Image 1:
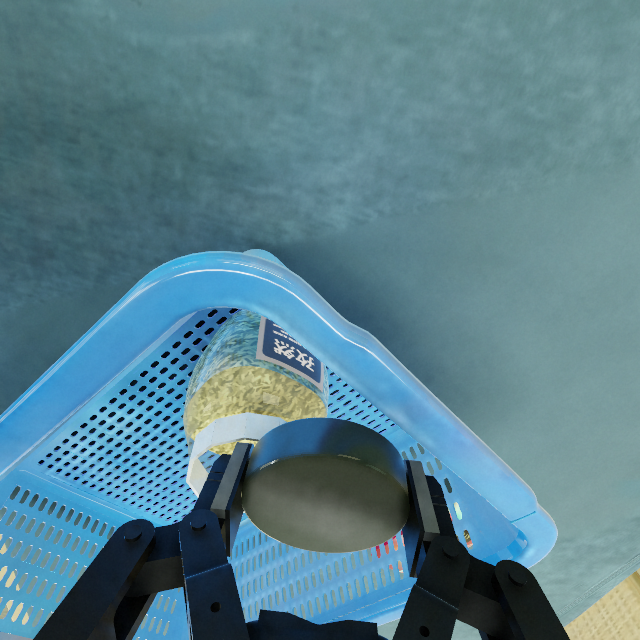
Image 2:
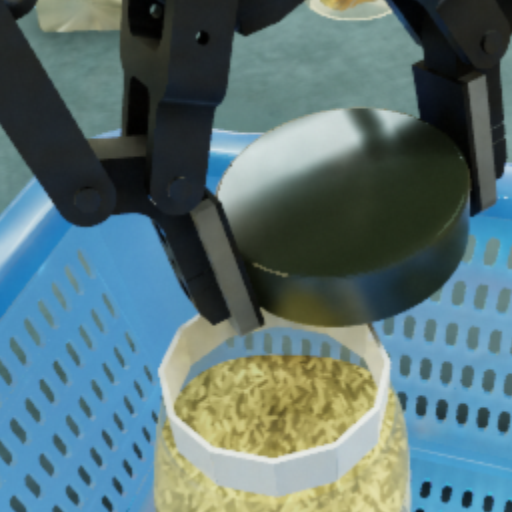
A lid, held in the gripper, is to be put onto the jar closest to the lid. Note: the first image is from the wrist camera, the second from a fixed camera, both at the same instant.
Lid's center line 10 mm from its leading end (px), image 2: [341, 207]
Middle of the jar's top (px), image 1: [249, 479]
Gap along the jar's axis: 11.2 mm
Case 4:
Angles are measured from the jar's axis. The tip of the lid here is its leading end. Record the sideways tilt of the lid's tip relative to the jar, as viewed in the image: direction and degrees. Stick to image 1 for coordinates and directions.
Right, 8°
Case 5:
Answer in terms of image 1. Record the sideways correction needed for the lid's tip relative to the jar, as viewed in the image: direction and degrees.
Left, 8°
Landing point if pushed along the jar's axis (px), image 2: [345, 268]
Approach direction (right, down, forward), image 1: [-0.06, -0.55, 0.83]
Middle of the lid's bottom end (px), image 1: [326, 470]
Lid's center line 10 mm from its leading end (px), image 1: [325, 492]
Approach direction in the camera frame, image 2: [0.03, 0.64, 0.76]
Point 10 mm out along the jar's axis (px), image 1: [247, 499]
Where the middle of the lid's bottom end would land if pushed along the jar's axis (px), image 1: [324, 448]
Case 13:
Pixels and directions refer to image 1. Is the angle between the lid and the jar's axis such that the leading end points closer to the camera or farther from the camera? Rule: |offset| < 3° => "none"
none
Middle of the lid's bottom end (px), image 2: [346, 236]
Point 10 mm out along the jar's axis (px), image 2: [271, 338]
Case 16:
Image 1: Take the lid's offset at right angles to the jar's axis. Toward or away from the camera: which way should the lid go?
Away from the camera
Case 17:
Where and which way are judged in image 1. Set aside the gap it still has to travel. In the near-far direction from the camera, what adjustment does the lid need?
Move it farther from the camera.
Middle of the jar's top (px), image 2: [274, 366]
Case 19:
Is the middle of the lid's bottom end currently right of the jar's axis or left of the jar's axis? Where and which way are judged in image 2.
Right
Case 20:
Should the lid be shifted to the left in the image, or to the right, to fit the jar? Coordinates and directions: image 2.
It should be shifted to the left.
